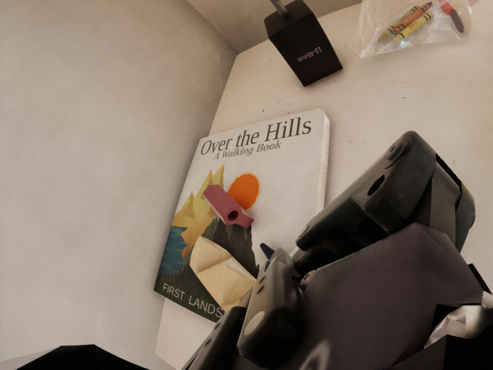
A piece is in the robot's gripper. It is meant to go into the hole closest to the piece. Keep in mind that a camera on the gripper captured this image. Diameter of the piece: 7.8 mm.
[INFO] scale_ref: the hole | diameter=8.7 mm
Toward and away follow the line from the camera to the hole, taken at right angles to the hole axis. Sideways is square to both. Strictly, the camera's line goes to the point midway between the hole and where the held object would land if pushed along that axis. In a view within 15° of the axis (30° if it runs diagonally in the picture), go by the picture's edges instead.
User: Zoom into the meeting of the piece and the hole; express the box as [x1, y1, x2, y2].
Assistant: [190, 170, 290, 270]
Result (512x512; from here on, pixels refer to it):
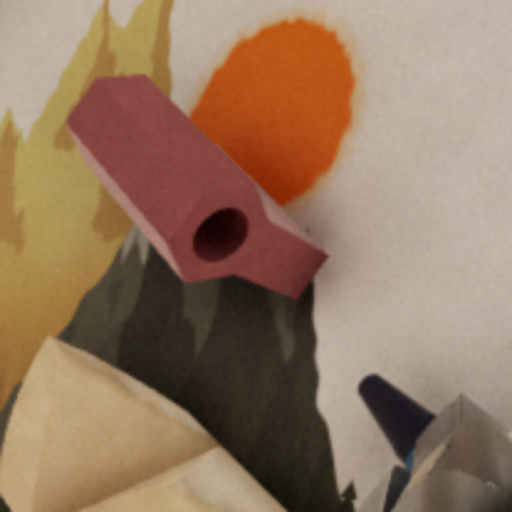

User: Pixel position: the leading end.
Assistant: (366, 382)

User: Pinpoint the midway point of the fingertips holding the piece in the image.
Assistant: (476, 502)

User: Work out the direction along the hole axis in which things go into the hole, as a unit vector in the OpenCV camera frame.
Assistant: [-0.53, -0.44, 0.73]

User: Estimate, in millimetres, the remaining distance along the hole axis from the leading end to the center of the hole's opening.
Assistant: 28.6 mm

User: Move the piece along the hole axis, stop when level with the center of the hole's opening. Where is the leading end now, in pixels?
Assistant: (251, 260)

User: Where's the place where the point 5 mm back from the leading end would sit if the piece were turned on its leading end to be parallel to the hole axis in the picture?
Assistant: (389, 406)

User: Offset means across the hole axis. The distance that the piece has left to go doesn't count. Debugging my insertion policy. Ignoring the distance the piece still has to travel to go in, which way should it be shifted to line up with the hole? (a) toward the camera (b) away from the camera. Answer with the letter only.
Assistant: a

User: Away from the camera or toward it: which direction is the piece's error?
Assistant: Away from the camera.
